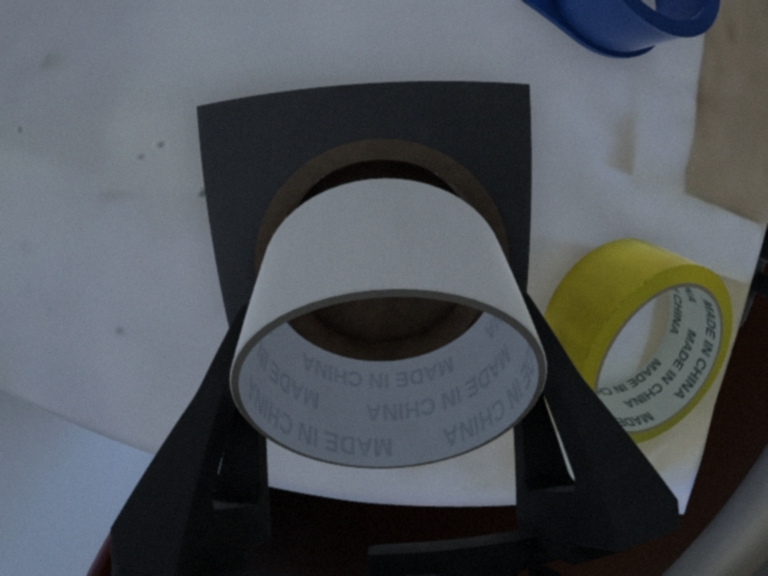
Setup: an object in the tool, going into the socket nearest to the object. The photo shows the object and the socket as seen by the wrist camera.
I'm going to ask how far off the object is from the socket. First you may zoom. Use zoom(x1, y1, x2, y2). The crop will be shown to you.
zoom(180, 60, 580, 460)
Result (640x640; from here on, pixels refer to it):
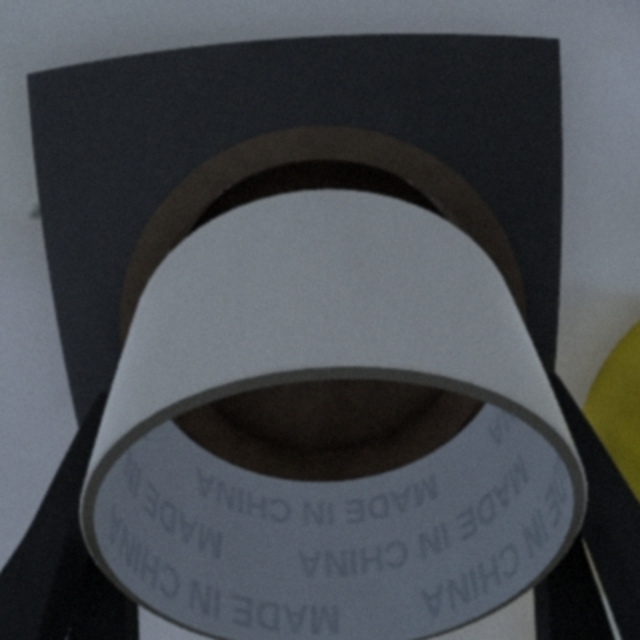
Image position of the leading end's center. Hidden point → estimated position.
x=326, y=367
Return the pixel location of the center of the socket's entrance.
x=324, y=339
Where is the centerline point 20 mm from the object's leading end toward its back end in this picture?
x=330, y=439
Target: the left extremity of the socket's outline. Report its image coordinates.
x=151, y=352
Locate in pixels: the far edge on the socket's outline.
x=335, y=491
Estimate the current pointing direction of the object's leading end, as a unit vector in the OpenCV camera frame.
[-0.04, -0.66, 0.75]
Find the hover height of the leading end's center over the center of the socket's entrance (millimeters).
17.2
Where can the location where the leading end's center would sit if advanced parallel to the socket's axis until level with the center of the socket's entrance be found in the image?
x=324, y=341
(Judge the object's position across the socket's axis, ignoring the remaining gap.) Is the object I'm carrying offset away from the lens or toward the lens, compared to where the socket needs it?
It's offset away from the lens.
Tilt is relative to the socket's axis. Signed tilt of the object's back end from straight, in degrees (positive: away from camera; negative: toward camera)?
+21.0°
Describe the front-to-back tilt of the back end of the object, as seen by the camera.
Leaning away from the camera
